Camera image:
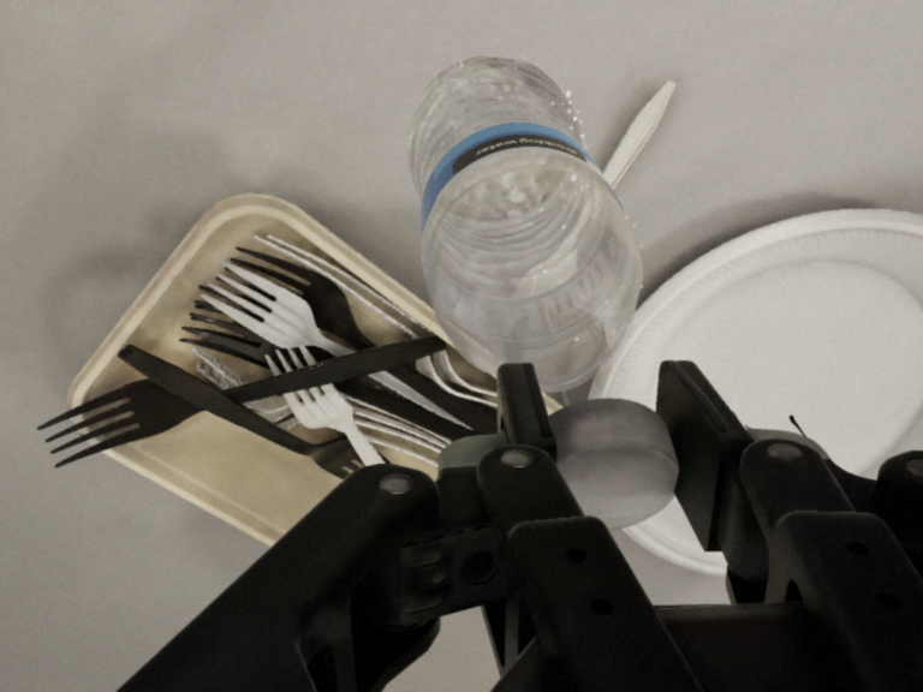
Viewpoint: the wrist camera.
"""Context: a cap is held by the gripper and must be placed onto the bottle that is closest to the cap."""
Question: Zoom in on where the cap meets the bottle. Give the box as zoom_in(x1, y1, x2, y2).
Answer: zoom_in(400, 300, 690, 590)
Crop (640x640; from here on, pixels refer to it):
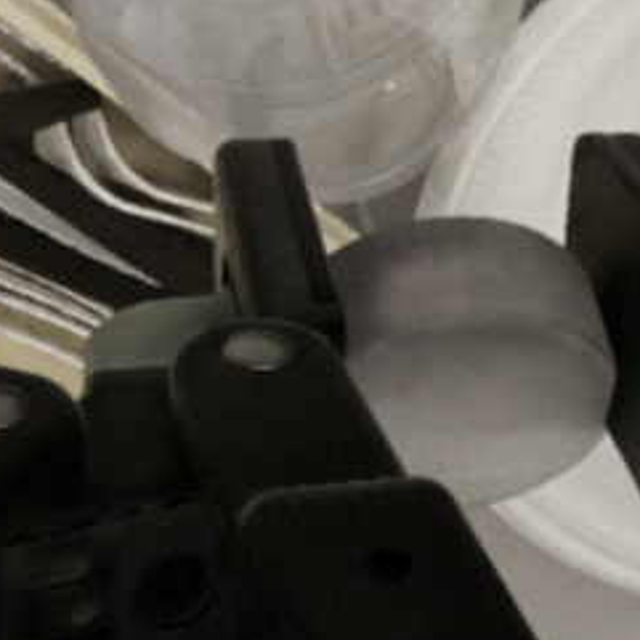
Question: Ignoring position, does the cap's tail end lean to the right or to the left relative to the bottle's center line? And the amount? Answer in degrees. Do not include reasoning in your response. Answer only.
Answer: 4° left
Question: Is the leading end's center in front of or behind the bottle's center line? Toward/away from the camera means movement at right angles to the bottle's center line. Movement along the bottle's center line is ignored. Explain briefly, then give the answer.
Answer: Leading end at [430, 317], bottle at [355, 150]
Gap along the axis ≈ 27.9 mm
Pushed straight on, it lands at [378, 157]
Its miss has a component of 12.8 px away from the viewer
Scale that way ≈ 7.89 px/mm
Offset = 12.8 / 7.89 = 1.6 mm
So: behind
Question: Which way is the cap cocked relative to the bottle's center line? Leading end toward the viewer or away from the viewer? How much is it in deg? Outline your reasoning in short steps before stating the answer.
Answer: Leading end at [430, 317]
10 mm back along its center line: [450, 406]
If it were straight, that would be at [453, 387]
The difference has a component of 19.8 px away from the viewer
At about 8.65 px/mm, that's 19.8 / 8.65 = 2.3 mm
Its tail end leans asin(2.3 / 10) = 13° that way, so its leading end points toward the viewer
So: 13° toward
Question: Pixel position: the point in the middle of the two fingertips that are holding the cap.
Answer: [425, 230]
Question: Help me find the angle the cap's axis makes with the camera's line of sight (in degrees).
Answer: 53
